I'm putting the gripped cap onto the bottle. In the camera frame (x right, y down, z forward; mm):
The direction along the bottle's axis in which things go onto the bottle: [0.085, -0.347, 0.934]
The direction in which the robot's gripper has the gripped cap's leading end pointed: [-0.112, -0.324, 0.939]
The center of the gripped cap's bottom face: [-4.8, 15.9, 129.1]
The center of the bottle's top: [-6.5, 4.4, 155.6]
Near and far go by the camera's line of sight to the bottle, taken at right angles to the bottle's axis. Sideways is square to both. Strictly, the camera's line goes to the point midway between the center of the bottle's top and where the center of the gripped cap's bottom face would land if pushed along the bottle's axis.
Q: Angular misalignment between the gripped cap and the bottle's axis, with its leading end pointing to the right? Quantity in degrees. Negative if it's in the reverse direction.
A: -11

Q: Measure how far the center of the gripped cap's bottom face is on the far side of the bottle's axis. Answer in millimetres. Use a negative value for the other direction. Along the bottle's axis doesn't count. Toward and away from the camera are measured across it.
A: 0.4

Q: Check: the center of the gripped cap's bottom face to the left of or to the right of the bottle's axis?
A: Right

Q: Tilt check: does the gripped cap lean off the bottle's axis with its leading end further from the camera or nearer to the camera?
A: Further
